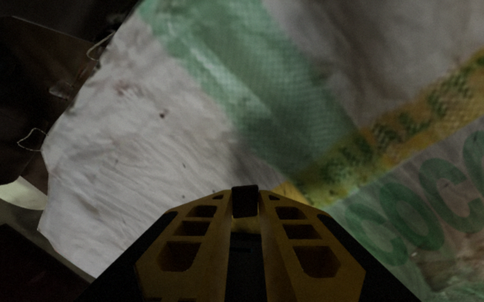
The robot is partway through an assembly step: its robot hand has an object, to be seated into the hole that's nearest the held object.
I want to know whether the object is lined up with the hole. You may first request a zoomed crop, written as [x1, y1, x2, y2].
[200, 170, 300, 270]
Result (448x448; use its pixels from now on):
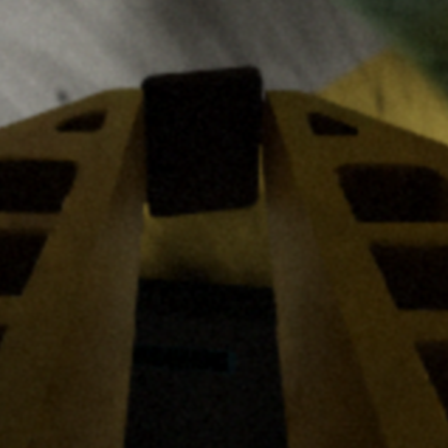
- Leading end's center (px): x=202, y=208
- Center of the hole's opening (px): x=175, y=358
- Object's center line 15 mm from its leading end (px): x=202, y=128
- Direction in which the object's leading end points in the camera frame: [0.01, 0.91, 0.42]
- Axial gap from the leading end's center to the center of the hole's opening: 31.6 mm
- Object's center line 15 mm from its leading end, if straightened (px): x=203, y=135
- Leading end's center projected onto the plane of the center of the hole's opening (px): x=202, y=329

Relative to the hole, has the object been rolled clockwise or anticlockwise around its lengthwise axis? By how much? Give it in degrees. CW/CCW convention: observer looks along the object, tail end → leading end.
12° anticlockwise

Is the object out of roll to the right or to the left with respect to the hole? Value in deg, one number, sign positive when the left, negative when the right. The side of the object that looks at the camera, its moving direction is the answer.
-12

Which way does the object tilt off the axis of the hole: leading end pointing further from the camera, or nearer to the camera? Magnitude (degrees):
5° nearer

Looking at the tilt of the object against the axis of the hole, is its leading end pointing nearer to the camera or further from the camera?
Nearer

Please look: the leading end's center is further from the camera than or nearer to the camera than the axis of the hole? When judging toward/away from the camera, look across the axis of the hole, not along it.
Further

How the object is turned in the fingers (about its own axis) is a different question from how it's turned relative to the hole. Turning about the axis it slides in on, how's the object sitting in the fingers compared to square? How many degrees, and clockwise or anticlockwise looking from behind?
9 degrees anticlockwise

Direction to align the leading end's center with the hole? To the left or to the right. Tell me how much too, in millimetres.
4.5 mm left
